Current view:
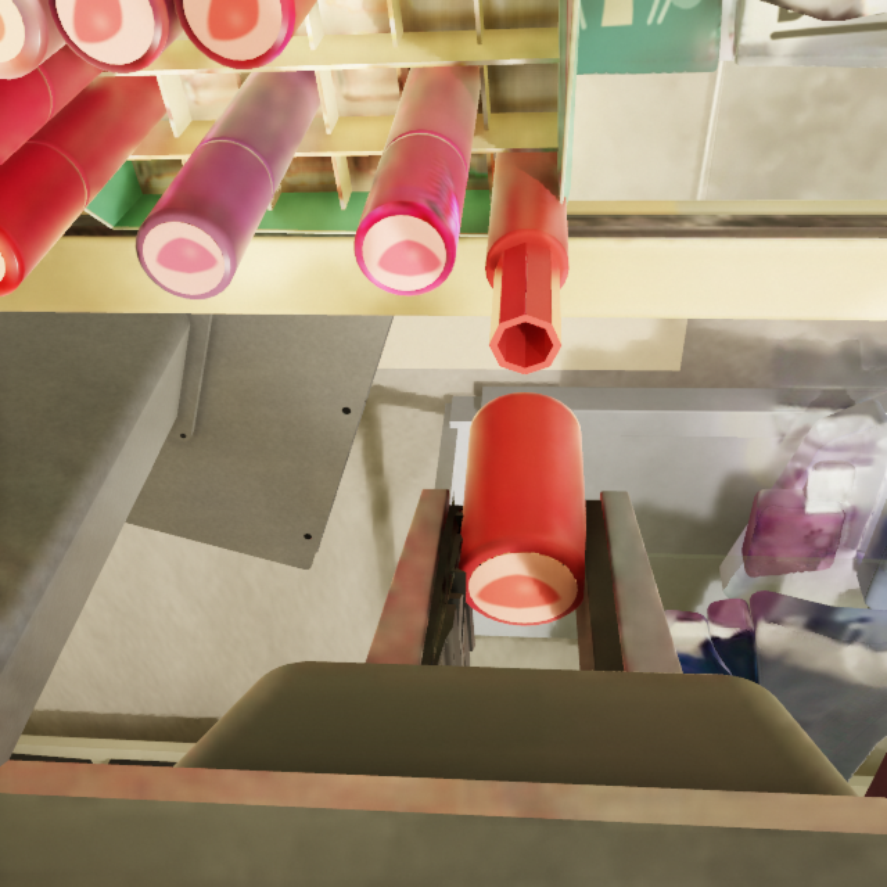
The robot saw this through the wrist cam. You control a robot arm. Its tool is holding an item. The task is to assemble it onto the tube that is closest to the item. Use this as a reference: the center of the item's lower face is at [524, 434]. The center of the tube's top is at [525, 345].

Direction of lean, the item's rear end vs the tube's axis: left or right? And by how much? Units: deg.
0°
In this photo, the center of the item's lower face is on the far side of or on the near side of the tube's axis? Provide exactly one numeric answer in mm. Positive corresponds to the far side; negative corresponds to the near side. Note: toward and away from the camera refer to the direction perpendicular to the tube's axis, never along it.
-3.5
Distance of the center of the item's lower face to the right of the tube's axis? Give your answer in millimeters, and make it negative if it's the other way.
0.3
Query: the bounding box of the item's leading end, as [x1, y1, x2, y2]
[469, 390, 581, 475]
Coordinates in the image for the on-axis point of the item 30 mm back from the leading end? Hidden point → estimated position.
[522, 588]
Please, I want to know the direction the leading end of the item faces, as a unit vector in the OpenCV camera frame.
[0.08, -0.66, 0.75]
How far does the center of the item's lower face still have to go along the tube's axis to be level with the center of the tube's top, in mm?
28.9 mm
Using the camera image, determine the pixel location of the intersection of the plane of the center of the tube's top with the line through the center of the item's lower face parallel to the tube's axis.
[527, 329]
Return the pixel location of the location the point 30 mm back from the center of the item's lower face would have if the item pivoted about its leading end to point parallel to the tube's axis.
[521, 586]
